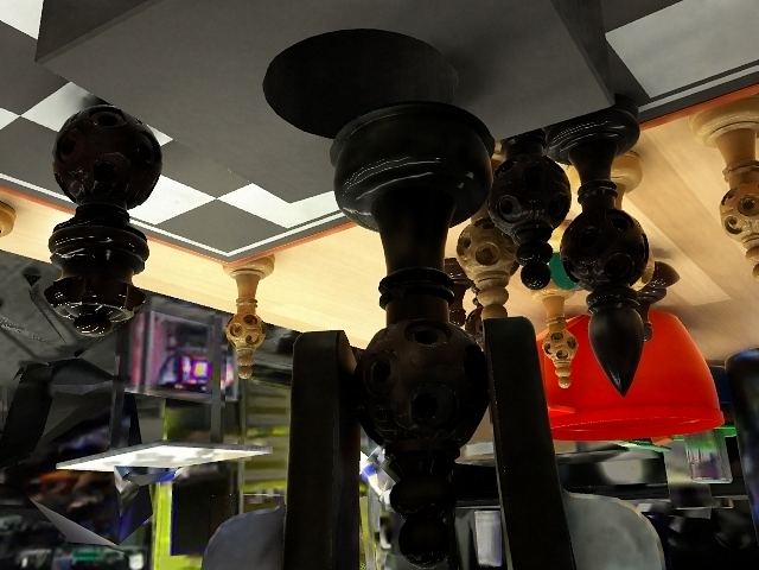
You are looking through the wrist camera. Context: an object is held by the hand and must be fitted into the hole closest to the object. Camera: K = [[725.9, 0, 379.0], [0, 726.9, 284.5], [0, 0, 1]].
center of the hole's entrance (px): x=360, y=92
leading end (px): x=411, y=150
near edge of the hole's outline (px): x=355, y=28
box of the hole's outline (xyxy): [263, 28, 458, 141]
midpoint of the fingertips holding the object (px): x=417, y=342
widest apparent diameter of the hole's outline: 195 px
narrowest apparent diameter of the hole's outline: 112 px
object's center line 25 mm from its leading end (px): x=418, y=280
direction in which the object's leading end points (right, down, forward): [-0.02, -0.92, 0.40]
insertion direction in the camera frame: [-0.03, -0.95, 0.31]
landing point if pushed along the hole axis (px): x=409, y=93
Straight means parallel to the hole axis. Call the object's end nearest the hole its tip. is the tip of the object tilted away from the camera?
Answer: yes
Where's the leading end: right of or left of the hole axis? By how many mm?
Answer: 9 mm right
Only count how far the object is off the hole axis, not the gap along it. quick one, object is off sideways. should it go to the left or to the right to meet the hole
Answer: to the left
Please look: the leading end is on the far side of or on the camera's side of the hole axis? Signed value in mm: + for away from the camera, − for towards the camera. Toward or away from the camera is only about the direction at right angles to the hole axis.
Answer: 1
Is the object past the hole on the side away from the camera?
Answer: Yes
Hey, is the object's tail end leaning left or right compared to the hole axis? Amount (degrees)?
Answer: 0 degrees
